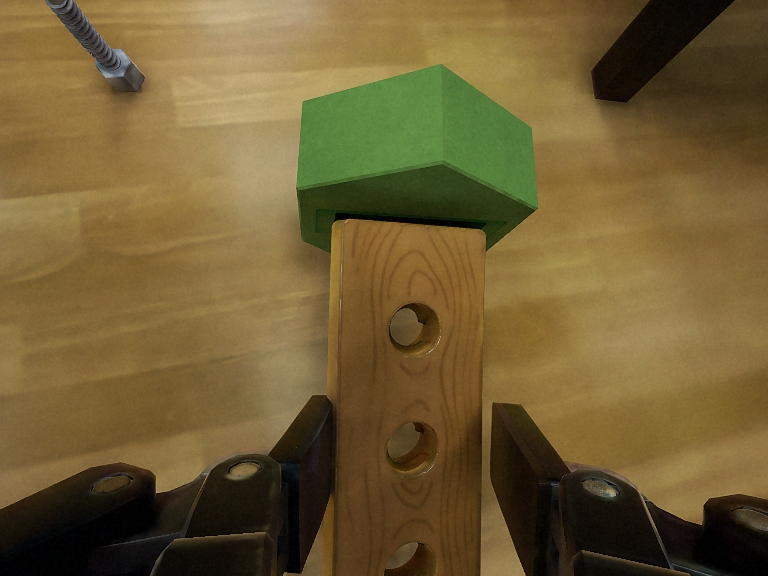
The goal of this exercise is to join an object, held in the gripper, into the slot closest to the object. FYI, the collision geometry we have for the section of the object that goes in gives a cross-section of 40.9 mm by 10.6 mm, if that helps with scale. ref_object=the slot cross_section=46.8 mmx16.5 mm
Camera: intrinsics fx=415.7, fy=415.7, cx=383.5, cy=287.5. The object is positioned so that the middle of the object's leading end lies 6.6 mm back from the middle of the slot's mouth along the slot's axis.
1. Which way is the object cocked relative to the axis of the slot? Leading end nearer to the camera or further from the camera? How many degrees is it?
Nearer, 13°
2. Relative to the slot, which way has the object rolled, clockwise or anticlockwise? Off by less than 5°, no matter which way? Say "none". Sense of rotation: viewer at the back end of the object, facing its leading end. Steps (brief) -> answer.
Across its leading end, its midline runs from [337, 215] to [474, 228]
Matched to the slot, that would run from [335, 218] to [481, 225]
So it's rolled about 12° clockwise
Final answer: Clockwise
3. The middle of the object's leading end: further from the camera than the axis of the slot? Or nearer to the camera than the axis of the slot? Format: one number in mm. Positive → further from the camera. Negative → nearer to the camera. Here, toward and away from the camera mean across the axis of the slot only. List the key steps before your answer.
Leading end at [410, 222], slot at [407, 227]
Gap along the axis ≈ 6.6 mm
Pushed straight in, it lands at [410, 199]
Its miss has a component of 27.7 px nearer to the camera
Scale that way ≈ 1.41 px/mm
Offset = 27.7 / 1.41 = 19.6 mm
Final answer: -19.6
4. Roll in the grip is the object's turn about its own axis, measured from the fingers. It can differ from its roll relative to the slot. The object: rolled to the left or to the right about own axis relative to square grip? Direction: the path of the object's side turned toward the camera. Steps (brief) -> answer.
Across its leading end, its midline runs from [337, 215] to [474, 228]
Square in the fingers, that would run from [336, 221] to [486, 222]
So it's rolled about 24° to the right
Final answer: Right
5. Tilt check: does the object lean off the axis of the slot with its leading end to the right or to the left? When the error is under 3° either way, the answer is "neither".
neither
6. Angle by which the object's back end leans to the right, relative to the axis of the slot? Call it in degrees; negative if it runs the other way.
-1
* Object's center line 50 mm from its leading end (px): [406, 409]
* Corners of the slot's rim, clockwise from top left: [335, 211], [487, 223], [468, 241], [333, 231]
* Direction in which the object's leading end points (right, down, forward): [0.02, -1.00, 0.02]
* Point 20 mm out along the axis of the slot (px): [407, 288]
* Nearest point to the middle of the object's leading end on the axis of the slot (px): [407, 246]
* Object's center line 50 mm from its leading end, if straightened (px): [410, 416]
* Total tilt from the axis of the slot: 13°
